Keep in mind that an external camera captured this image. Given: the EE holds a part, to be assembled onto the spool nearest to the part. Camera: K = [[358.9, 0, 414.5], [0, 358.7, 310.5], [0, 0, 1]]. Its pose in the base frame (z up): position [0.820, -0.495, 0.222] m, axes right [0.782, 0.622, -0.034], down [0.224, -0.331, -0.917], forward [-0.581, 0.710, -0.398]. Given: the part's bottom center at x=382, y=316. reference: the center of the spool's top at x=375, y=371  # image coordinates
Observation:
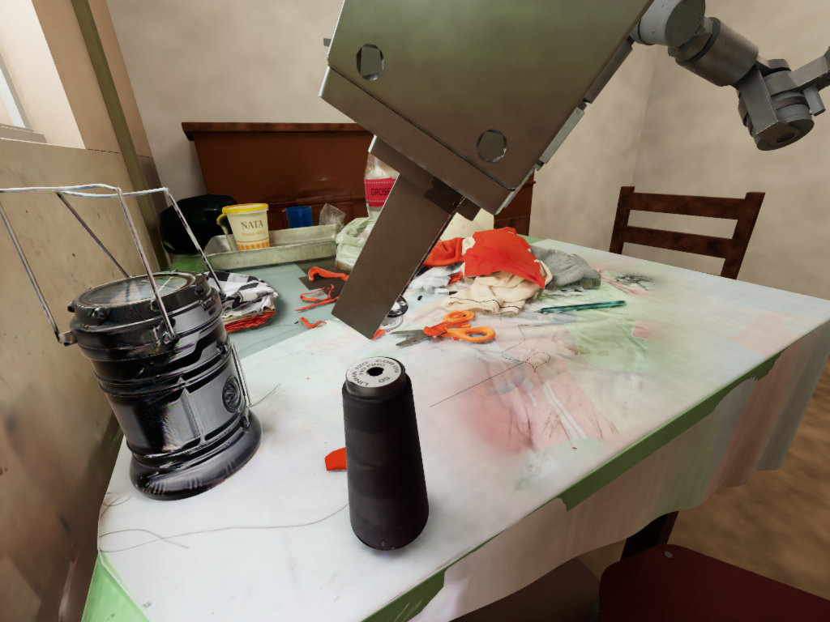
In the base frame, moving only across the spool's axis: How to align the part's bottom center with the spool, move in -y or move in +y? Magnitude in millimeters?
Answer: -y, 7.9 mm
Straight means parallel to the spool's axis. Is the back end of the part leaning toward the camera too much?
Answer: Yes
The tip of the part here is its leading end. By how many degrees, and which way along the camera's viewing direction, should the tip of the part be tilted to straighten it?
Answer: 15° toward the camera
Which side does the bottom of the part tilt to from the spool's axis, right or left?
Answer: left
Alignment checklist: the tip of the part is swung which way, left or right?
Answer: left
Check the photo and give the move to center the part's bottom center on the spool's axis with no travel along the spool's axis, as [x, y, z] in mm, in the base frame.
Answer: [-0.7, -7.9, 0.0]
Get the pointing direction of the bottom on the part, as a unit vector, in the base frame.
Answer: [-0.36, -0.02, -0.93]
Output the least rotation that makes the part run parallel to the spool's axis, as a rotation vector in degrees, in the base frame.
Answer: [1, -21, 0]
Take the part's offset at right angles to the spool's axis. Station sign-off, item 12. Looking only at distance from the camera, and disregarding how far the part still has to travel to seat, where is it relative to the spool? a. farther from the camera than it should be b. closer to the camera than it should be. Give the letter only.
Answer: a
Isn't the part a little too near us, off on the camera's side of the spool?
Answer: No
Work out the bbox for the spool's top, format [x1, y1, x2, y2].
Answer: [345, 356, 405, 389]
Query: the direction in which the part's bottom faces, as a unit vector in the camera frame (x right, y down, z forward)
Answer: [-0.26, 0.78, 0.57]
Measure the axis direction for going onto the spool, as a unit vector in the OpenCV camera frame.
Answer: [0.03, 0.92, 0.40]
